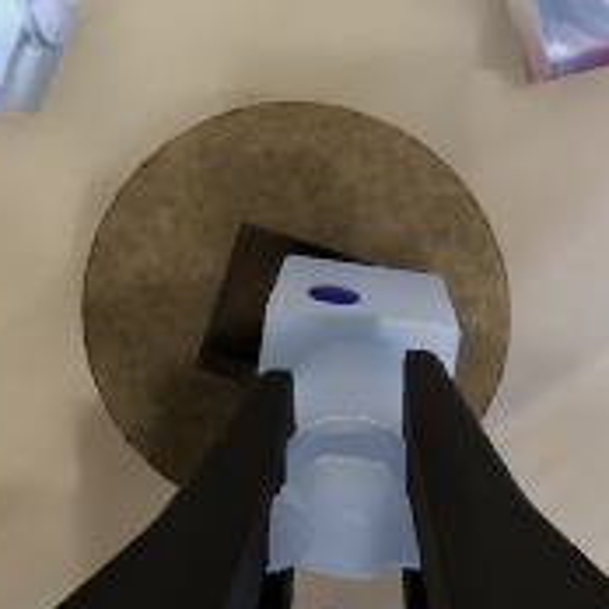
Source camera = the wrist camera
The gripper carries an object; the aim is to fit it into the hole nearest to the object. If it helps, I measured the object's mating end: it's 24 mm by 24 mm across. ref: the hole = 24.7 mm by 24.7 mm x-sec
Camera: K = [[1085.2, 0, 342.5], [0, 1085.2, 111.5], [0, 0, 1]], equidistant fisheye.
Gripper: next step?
Tilt the object's tail end 4° up in the image, pivoting on its leading end. Roll it 10° clockwise, as seen from its tail end. Shift the object 9 mm left and 3 mm up in the image. Then guide it straight in.
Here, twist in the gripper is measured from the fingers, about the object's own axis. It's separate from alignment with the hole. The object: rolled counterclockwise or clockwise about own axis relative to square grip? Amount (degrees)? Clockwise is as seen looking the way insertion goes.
8° clockwise
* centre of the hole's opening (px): [293, 320]
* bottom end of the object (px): [353, 339]
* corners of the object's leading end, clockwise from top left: [286, 253], [442, 274], [418, 422], [266, 401]
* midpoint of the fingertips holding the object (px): [349, 400]
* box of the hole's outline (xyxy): [194, 219, 394, 417]
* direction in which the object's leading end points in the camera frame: [0.02, -0.05, 1.00]
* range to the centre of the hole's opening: 16.9 cm
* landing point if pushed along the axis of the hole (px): [353, 337]
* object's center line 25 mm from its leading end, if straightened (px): [350, 374]
